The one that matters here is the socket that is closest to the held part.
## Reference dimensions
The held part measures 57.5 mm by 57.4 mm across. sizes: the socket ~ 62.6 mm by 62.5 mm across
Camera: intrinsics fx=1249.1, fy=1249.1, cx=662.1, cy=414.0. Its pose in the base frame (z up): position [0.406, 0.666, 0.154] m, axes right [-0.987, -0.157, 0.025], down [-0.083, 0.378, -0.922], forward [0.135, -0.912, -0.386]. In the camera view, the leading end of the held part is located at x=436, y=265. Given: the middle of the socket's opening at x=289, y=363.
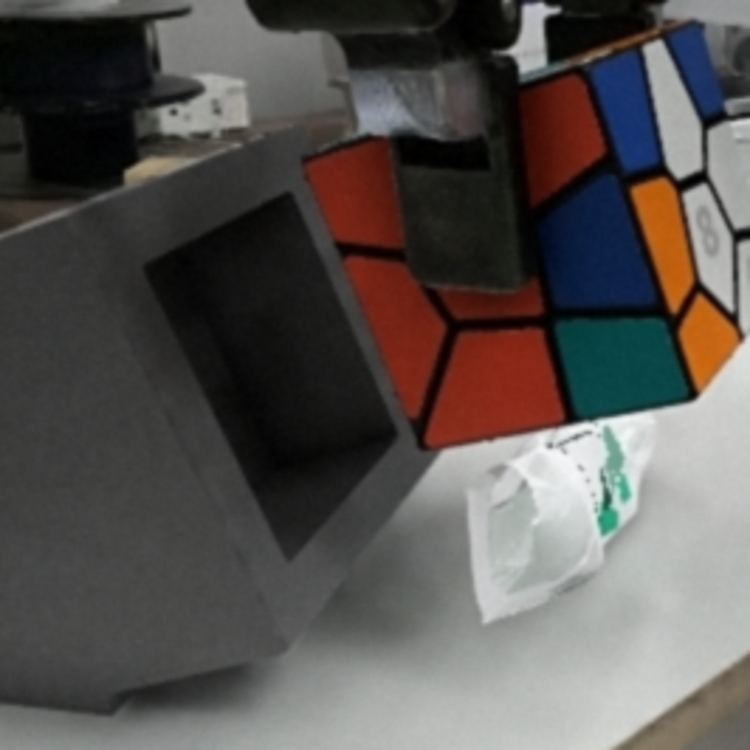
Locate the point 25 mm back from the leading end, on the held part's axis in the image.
x=544, y=236

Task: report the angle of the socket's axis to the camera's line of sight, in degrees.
59.4

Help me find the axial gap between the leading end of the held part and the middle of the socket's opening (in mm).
39.4

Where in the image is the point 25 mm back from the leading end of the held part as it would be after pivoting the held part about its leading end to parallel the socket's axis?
x=551, y=229

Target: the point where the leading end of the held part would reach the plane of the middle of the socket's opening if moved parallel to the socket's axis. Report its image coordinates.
x=267, y=318

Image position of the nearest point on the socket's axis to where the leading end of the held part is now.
x=457, y=313

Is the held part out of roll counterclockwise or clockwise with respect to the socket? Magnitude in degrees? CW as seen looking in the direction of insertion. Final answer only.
1.3° clockwise

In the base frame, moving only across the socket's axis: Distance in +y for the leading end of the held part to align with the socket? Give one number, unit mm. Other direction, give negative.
-0.5

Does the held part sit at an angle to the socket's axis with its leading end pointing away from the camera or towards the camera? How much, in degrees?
10.3° away

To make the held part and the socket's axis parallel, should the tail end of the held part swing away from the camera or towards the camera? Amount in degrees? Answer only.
10.3° away

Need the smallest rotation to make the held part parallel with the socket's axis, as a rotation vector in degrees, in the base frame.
[4, 0, 10]

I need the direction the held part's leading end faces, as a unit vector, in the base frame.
[0.92, -0.18, -0.34]

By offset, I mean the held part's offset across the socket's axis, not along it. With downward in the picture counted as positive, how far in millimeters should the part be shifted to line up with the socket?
+10.3 mm

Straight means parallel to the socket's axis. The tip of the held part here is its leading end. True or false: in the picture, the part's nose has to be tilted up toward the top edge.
False

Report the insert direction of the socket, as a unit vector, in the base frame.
[0.94, 0.00, -0.35]

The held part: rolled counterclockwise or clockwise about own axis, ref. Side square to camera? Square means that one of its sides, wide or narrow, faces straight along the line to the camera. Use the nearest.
counterclockwise

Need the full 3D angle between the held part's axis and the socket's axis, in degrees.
10.5
